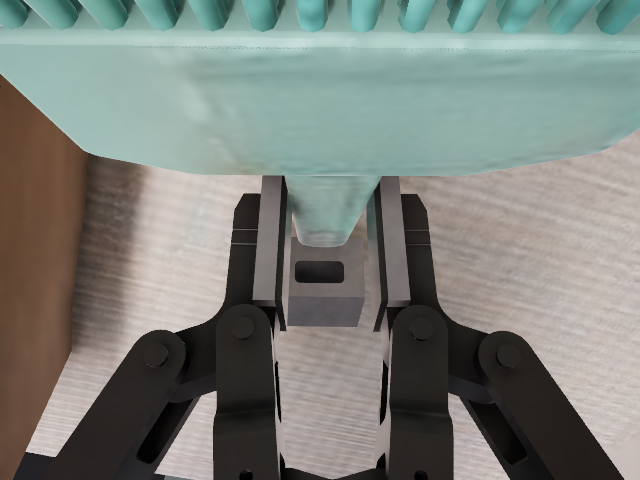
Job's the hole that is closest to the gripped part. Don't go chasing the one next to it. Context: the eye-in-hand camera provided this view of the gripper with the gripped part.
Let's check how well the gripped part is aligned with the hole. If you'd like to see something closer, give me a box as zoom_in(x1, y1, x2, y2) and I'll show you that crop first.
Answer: zoom_in(200, 70, 450, 320)
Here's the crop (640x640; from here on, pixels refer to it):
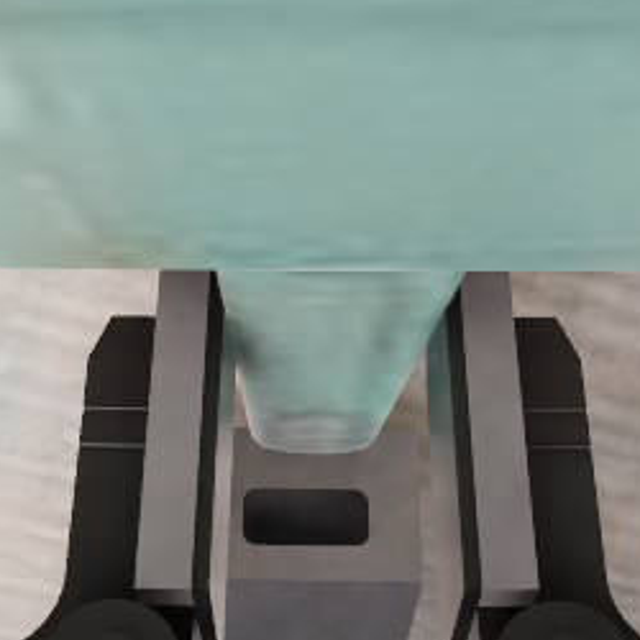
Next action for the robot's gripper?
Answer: Swing the gripped part's rear end 16 degrees farther from the camera, pivoting on its leading end. Then slide it straight in.
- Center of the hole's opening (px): (305, 516)
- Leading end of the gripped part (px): (313, 425)
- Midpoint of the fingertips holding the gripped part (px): (332, 361)
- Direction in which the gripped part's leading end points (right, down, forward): [-0.03, 0.22, 0.97]
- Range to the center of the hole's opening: 23.0 cm
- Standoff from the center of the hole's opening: 0.0307 m
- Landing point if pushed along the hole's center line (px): (306, 516)
